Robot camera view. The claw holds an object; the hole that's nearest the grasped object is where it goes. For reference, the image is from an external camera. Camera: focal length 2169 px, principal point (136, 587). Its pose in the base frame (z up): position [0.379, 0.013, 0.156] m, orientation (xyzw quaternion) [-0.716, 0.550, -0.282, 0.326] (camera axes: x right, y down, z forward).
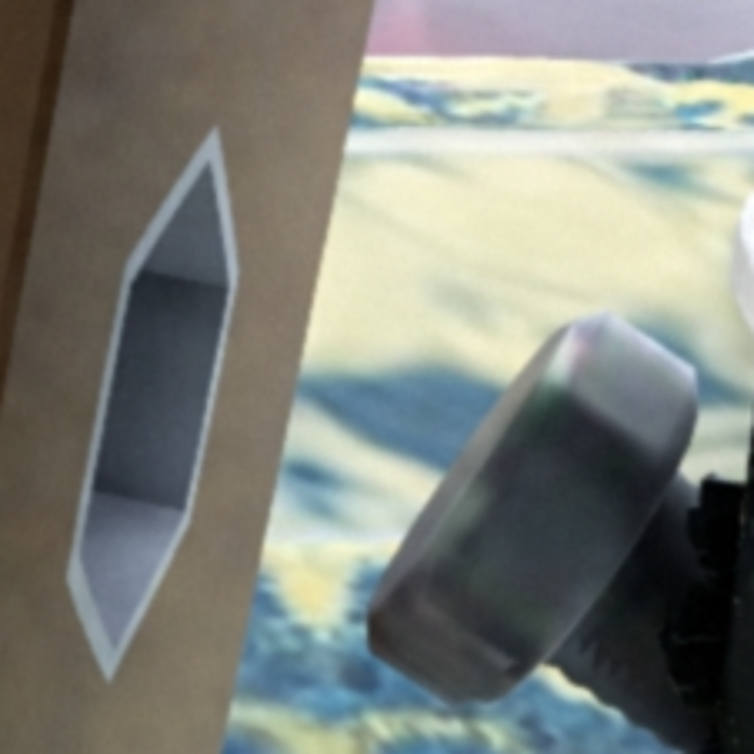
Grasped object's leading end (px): (462, 469)
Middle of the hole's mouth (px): (161, 410)
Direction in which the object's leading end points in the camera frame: [-0.83, -0.56, 0.02]
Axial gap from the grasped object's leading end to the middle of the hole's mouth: 16.8 mm
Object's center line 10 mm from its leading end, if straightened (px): (654, 510)
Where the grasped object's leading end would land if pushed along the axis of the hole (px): (155, 403)
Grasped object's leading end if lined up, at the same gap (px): (464, 475)
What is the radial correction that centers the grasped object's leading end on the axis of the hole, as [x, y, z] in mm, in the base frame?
[1.2, -0.1, -1.2]
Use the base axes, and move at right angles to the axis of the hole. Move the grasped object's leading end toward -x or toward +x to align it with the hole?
+x
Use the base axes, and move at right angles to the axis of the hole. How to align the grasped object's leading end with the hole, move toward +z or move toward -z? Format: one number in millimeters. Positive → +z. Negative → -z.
-1.2
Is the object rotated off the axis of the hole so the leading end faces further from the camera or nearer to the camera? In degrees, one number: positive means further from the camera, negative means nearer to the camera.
-8.9
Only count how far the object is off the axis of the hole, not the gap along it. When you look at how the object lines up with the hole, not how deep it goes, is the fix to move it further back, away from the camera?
Yes
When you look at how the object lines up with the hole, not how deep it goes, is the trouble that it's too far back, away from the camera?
No
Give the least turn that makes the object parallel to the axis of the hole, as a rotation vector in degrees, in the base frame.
[-23, 2, 6]
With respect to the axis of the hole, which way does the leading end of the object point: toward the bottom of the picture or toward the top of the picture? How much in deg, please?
Up, 21.6°
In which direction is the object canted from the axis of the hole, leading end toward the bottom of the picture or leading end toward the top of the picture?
Up
